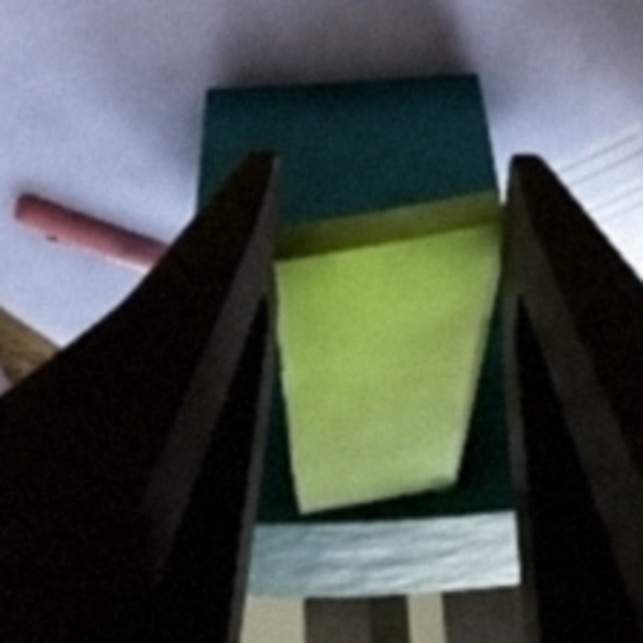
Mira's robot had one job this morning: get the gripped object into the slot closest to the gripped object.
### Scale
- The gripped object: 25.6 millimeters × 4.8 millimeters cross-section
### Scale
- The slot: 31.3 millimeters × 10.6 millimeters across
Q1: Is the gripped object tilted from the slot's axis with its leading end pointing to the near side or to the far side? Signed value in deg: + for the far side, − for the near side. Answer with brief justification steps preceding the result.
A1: If it were straight, the gripped object would be seen about 21° from end-on
It's seen about 22° from end-on
Its tail end leans 22 - 21 = 1° to the far side, so its leading end points to the near side
Answer: -1
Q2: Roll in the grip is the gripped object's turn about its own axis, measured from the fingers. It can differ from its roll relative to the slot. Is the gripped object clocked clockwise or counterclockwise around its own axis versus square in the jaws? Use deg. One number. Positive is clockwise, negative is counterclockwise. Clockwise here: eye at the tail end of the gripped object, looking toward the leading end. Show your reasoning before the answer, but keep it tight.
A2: Across its leading end, its midline runs from (297, 501) to (451, 471)
Square in the fingers, that would run from (296, 484) to (454, 487)
So it's rolled about 14° counterclockwise
Answer: -14
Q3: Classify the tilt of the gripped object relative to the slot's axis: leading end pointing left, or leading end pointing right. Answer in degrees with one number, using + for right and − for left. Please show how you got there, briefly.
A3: Leading end at (375, 487)
50 mm back along its center line: (382, 344)
If it were straight, that would be at (377, 350)
The difference has a component of 5.0 px right
At about 8.06 px/mm, that's 5.0 / 8.06 = 0.6 mm
Its tail end leans asin(0.6 / 50) = 1° that way, so its leading end points left
Answer: -1
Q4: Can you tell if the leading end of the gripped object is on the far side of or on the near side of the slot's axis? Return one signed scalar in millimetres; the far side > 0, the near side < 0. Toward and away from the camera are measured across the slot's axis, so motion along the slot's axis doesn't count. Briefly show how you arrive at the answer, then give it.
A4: Leading end at (375, 487), slot at (388, 466)
Gap along the axis ≈ 0.8 mm
Pushed straight in, it lands at (375, 488)
Its miss has a component of 22.7 px to the near side
Scale that way ≈ 5.29 px/mm
Offset = 22.7 / 5.29 = 4.3 mm
Answer: -4.3
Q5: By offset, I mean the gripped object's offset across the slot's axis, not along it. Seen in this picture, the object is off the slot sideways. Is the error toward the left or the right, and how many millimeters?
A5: Toward the left, 2.0 mm
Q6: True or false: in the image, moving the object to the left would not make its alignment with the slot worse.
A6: False
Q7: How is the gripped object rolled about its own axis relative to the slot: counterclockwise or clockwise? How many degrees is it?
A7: 10° counterclockwise
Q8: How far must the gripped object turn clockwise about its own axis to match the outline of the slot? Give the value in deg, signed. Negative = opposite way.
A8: 10
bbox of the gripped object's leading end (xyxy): [294, 459, 455, 513]
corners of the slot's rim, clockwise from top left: (293, 442), (479, 432), (486, 487), (293, 497)
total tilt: 1°
